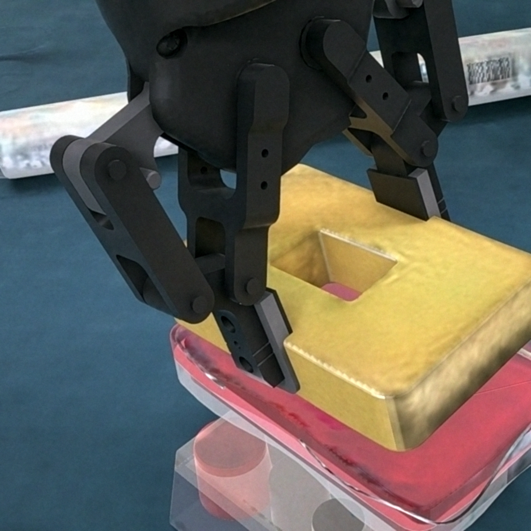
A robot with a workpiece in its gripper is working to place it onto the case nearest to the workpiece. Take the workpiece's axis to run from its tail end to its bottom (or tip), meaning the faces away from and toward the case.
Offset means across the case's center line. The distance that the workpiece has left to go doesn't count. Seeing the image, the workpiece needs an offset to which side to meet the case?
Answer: The right
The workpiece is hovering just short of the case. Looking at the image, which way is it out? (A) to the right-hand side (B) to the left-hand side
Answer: B
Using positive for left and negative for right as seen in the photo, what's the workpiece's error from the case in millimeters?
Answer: +3.7 mm
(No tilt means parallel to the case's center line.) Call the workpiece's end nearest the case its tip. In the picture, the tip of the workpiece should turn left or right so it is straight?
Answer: left
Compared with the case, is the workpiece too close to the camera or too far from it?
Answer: Too far
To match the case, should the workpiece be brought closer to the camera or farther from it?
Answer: Closer
